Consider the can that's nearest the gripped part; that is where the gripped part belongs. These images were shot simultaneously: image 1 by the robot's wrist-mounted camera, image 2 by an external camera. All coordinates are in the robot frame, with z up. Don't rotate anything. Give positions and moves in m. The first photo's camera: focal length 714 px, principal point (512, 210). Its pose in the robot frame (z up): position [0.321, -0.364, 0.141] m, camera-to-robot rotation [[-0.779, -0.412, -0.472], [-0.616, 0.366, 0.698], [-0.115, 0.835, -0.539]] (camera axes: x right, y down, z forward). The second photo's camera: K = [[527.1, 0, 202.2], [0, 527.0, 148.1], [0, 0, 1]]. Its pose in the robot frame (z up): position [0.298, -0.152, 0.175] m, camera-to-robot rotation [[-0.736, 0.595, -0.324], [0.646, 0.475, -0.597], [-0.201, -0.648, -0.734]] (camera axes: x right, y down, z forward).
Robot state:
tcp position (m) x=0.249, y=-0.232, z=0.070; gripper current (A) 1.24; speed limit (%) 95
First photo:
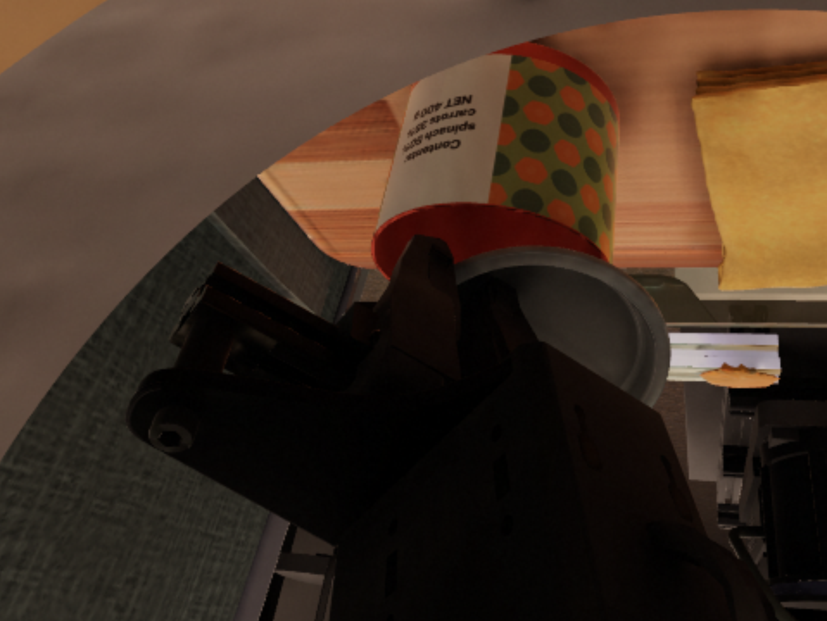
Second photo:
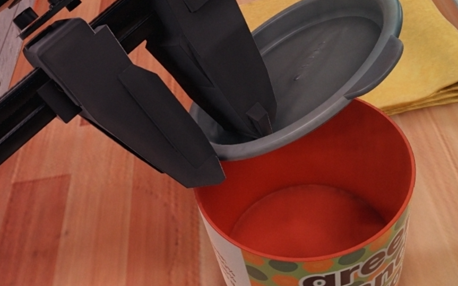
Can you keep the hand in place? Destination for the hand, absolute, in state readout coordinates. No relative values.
x=0.249, y=-0.232, z=0.070
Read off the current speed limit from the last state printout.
95%
